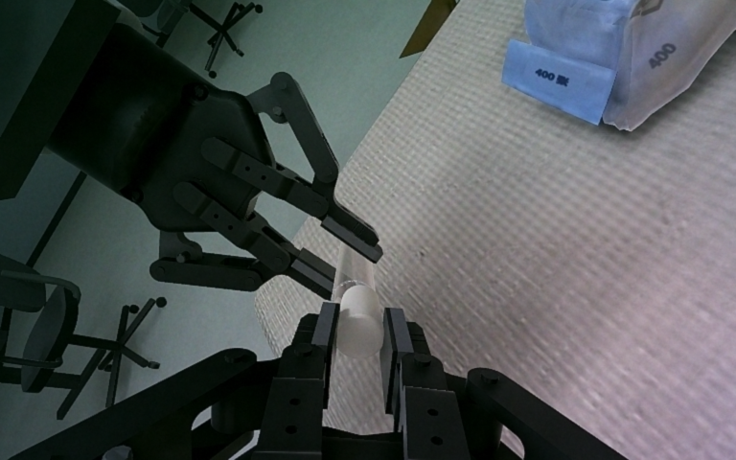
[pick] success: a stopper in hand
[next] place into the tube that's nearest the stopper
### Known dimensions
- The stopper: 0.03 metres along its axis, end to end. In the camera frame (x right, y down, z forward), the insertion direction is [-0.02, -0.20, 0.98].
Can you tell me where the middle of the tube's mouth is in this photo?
[353, 301]
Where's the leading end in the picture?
[360, 300]
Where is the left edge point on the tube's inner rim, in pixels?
[333, 301]
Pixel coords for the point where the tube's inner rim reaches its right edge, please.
[373, 302]
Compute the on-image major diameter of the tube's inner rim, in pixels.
40 px
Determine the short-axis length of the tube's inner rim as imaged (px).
37 px
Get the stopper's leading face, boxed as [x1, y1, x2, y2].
[341, 284, 379, 317]
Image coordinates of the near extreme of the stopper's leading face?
[360, 283]
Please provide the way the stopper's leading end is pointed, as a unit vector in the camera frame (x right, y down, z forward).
[0.00, -0.31, 0.95]
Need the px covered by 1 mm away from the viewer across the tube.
2.1
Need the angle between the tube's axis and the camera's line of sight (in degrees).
21°
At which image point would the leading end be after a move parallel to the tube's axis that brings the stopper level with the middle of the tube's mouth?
[360, 300]
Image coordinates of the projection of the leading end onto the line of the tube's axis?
[353, 302]
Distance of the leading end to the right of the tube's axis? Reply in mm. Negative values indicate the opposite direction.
3
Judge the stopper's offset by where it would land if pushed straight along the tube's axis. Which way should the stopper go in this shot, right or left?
It should go left.
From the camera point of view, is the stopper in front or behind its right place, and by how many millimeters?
In front, 1 mm
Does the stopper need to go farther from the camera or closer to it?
Farther from the camera, by 1 mm.
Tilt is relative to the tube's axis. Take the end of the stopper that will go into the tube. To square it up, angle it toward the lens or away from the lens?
Away from the lens
